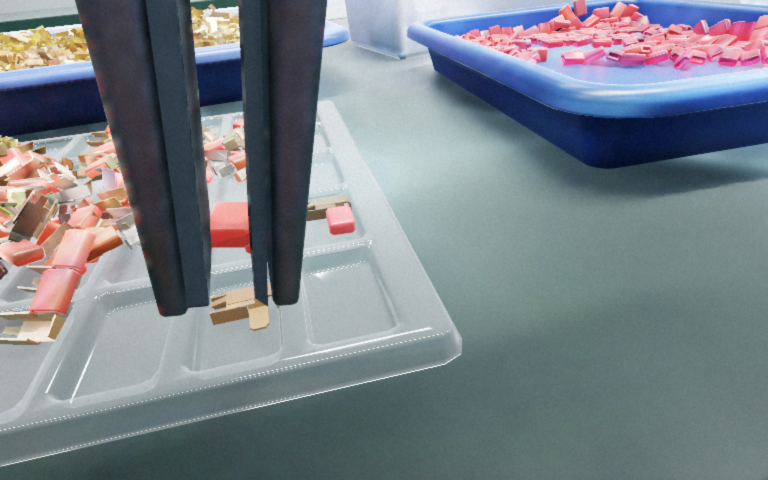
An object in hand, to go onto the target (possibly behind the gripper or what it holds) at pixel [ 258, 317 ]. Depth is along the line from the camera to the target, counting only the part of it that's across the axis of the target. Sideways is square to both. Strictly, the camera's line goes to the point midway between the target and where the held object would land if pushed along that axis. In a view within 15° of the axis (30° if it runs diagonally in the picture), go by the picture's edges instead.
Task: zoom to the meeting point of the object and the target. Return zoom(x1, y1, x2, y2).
zoom(110, 150, 380, 420)
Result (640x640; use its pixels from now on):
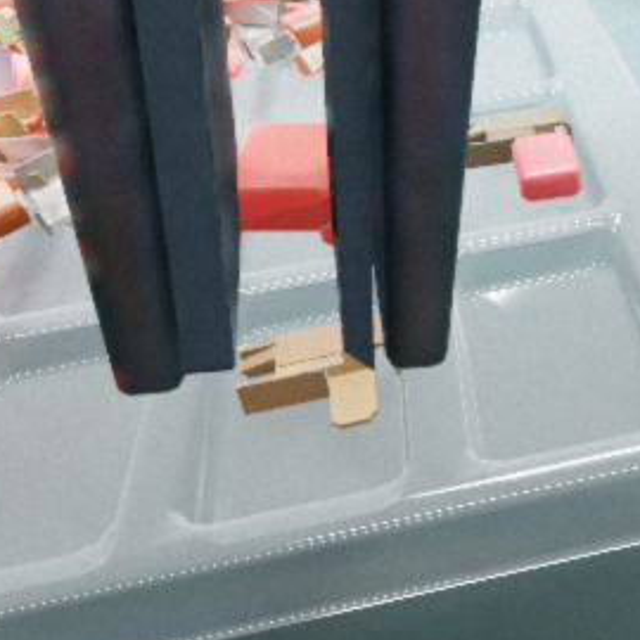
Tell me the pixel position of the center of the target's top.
(352, 396)
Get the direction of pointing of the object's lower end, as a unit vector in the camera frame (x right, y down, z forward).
[-0.10, 0.86, 0.49]
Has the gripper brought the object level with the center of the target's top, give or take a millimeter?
no
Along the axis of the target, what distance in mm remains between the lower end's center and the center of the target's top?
25 mm
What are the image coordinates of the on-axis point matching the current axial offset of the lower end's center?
(289, 169)
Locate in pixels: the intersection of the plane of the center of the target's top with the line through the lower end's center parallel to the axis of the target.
(355, 434)
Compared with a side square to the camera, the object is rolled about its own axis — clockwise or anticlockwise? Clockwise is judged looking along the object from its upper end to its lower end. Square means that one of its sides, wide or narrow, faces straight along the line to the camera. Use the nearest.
clockwise
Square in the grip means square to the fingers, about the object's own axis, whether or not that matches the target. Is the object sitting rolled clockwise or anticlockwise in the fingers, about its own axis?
clockwise
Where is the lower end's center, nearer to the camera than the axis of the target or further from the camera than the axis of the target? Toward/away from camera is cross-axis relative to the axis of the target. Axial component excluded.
nearer
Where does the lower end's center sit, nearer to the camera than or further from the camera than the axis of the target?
nearer
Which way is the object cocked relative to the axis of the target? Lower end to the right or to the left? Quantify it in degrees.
10° left
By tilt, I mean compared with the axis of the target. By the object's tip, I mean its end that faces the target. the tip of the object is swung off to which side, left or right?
left
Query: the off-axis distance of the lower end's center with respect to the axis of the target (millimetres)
6
